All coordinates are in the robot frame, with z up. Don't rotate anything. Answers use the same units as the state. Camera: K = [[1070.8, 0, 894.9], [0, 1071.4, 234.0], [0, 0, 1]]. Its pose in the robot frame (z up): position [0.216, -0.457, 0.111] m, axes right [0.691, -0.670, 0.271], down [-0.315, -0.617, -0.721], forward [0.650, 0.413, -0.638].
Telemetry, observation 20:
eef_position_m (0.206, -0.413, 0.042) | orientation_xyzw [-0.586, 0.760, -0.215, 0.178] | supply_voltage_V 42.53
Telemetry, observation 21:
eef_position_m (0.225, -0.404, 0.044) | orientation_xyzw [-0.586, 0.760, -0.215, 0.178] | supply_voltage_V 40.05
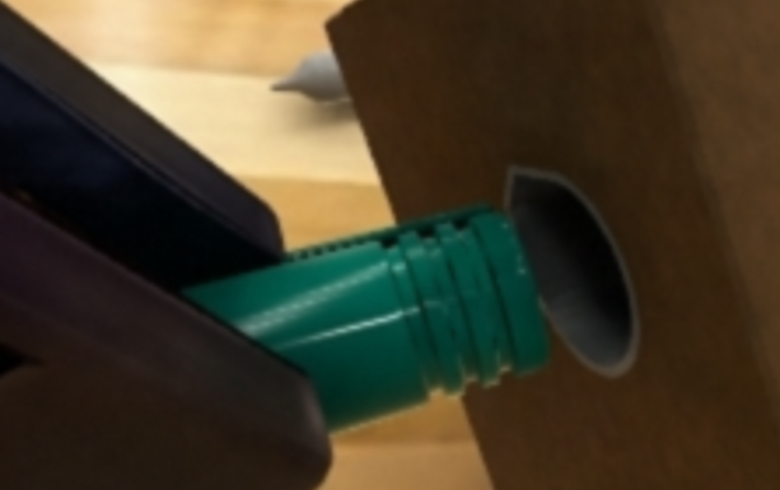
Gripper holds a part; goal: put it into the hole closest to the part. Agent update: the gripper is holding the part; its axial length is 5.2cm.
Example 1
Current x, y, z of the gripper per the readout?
(0.225, -0.404, 0.044)
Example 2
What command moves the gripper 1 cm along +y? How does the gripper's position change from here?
(0.000, 0.010, 0.000)
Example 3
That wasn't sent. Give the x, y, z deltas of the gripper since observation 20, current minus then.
(0.019, 0.009, 0.002)
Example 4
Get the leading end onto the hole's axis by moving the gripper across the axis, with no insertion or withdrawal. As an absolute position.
(0.225, -0.404, 0.044)
